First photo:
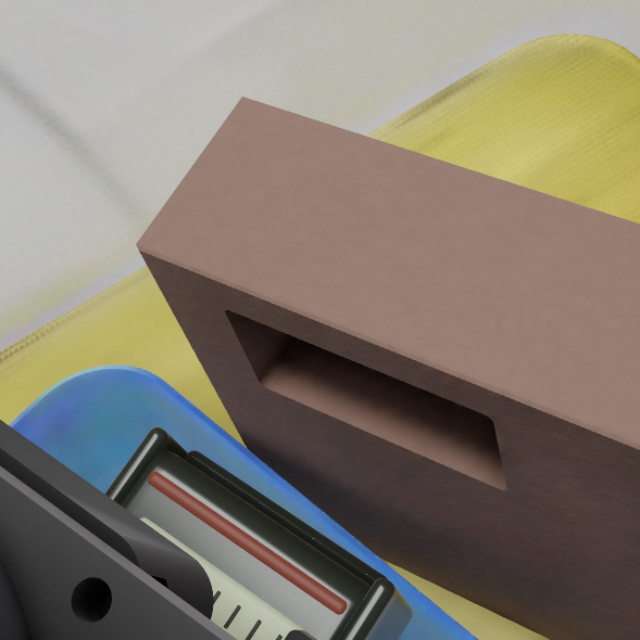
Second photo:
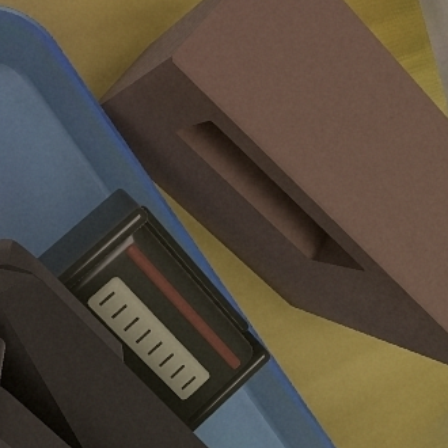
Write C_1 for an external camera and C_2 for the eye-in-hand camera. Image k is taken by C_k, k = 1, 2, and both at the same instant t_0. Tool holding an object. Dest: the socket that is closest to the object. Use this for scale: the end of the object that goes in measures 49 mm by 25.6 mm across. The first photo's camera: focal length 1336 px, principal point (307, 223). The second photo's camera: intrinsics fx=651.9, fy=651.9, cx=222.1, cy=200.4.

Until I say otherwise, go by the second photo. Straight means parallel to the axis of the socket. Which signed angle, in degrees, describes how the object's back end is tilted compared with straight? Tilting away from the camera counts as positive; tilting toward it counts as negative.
+5°
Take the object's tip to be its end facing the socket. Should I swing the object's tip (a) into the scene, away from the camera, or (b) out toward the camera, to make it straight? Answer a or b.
a
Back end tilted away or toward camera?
away
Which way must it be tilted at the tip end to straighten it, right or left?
left
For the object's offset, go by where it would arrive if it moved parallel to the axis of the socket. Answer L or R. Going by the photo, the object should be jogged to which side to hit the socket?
R
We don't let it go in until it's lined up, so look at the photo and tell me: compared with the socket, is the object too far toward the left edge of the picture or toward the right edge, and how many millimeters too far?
Toward the left edge, 2 mm
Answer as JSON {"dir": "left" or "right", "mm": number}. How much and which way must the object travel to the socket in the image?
{"dir": "right", "mm": 2}
